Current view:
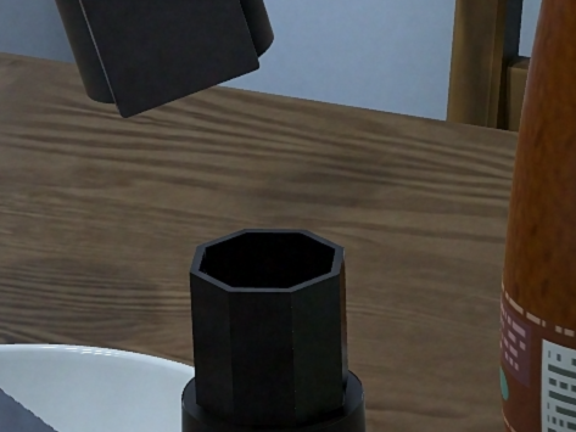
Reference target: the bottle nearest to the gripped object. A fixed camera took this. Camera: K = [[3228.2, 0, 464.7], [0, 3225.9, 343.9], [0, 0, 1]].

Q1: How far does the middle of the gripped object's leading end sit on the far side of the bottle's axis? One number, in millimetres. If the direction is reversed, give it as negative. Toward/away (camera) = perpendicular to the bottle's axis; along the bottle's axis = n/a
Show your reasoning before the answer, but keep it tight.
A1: Lower end at (179, 62), bottle at (267, 259)
Gap along the axis ≈ 30.6 mm
Pushed straight on, it lands at (188, 238)
Its miss has a component of 24.6 px away from the camera
Scale that way ≈ 2.57 px/mm
Offset = 24.6 / 2.57 = 9.6 mm
=> 9.6

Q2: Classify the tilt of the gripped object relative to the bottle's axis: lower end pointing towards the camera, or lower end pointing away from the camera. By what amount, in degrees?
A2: Towards, 3°

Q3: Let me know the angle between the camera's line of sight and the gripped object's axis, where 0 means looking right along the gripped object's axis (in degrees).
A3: 73°

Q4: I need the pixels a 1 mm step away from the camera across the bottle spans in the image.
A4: 2.6

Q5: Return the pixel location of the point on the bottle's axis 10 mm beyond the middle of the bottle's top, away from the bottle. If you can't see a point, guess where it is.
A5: (265, 202)

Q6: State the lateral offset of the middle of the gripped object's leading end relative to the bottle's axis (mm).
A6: 15.9 mm
